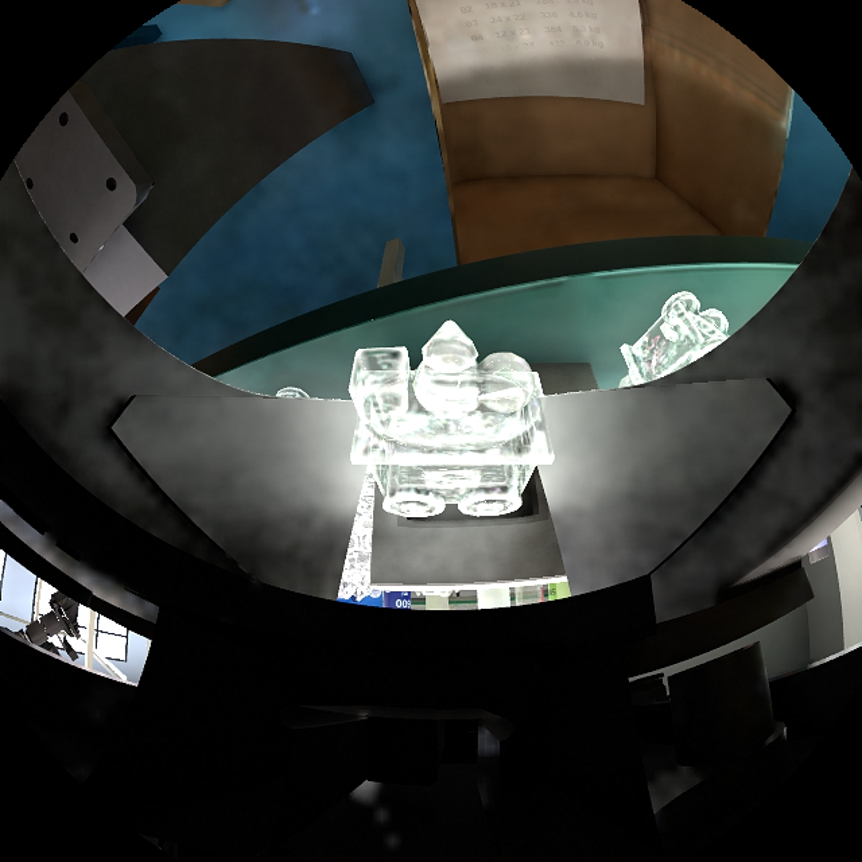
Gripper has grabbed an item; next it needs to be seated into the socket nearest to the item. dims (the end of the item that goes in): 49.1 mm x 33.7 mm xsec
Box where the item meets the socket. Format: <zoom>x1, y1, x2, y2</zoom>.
<zoom>320, 260, 660, 600</zoom>
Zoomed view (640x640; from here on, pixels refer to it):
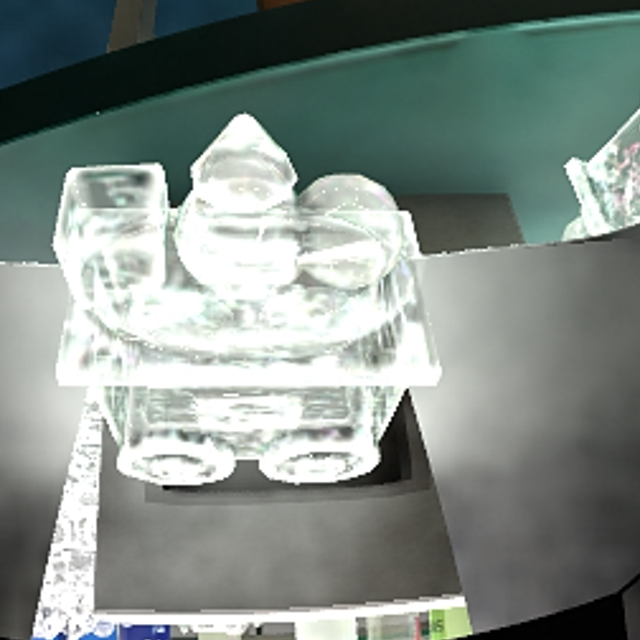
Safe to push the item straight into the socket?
Not yet. Shift the item 7.8 mm right and 2.4 mm away from the camera. Then push it straight in.
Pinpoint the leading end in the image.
(247,411)
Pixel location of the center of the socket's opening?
(284,408)
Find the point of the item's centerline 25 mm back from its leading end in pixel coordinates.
(244,353)
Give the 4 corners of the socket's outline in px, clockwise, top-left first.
(165,338), (391,328), (413,482), (161,495)
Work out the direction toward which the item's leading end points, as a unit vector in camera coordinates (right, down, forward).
[0.08, 0.53, 0.85]
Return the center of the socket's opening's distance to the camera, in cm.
14.1 cm
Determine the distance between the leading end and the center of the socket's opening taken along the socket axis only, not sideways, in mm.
4.1
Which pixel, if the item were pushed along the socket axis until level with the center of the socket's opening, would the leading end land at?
(247,418)
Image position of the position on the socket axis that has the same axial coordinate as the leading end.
(284,400)
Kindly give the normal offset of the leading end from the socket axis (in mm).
8.2
